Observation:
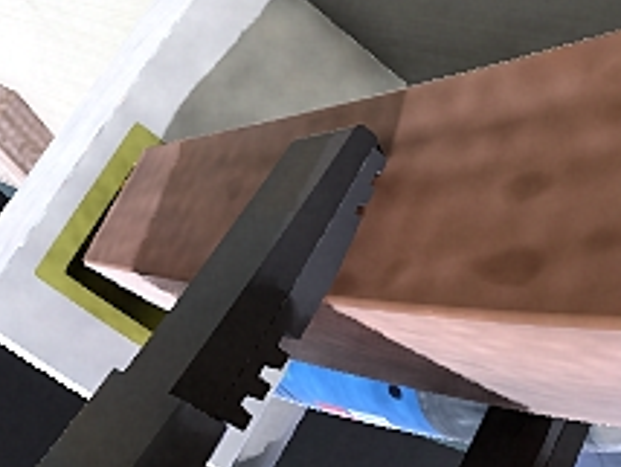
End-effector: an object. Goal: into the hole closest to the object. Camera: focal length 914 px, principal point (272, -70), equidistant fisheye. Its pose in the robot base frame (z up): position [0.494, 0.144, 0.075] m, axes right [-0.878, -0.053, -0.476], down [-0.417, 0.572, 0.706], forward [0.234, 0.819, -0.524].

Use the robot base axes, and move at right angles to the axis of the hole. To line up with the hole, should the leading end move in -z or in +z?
+z

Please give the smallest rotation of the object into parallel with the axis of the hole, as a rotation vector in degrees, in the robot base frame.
[1, -1, 0]

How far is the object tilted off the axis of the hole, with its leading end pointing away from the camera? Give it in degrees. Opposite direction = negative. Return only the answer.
1

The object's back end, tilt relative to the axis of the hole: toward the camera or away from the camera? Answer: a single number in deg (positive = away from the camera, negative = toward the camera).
-1

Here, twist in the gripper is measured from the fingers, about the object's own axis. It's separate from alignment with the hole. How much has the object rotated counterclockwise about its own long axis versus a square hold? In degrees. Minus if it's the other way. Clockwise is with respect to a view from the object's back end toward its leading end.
6

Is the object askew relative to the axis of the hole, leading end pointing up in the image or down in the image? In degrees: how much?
1 degree up

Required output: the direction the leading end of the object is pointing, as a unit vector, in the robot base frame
[0.47, 0.88, -0.03]

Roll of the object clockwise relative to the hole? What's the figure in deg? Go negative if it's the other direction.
-5

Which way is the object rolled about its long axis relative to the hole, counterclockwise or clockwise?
Counterclockwise

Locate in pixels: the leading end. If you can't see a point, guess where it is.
(186, 247)

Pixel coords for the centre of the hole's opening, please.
(181, 264)

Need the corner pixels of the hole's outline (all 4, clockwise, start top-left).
(145, 148), (289, 254), (219, 375), (62, 272)

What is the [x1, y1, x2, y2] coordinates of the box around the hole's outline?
[62, 148, 289, 375]

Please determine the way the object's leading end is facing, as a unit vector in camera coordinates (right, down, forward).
[-0.45, 0.28, 0.85]

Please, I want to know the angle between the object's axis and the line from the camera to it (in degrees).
21

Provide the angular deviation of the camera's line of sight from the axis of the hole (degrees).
22

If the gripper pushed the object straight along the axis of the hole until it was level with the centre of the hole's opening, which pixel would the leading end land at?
(180, 247)

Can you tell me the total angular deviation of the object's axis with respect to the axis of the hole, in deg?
2
